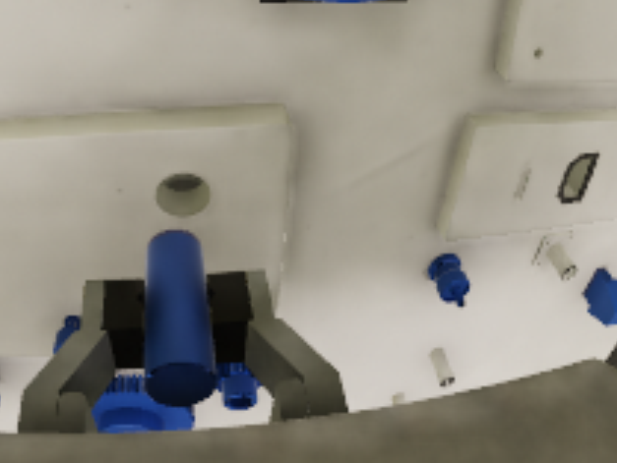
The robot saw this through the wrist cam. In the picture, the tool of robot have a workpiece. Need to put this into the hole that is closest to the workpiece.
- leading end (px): (174,251)
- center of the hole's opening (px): (183,196)
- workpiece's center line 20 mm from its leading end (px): (176,298)
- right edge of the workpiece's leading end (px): (202,249)
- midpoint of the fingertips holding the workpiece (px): (175,287)
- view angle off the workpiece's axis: 38°
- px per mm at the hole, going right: 3.3
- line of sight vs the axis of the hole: 38°
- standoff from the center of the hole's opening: 19.3 mm
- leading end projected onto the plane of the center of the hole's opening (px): (173,207)
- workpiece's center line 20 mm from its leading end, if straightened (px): (175,304)

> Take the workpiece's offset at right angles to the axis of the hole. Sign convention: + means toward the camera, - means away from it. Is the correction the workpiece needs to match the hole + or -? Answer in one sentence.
The correction is +.

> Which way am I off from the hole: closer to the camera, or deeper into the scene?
Deeper into the scene.

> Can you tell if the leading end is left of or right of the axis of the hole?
left

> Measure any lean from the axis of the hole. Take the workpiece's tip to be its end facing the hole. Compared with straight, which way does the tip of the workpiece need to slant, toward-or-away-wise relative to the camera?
Toward the camera

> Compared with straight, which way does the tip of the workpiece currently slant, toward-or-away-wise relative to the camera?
Away from the camera
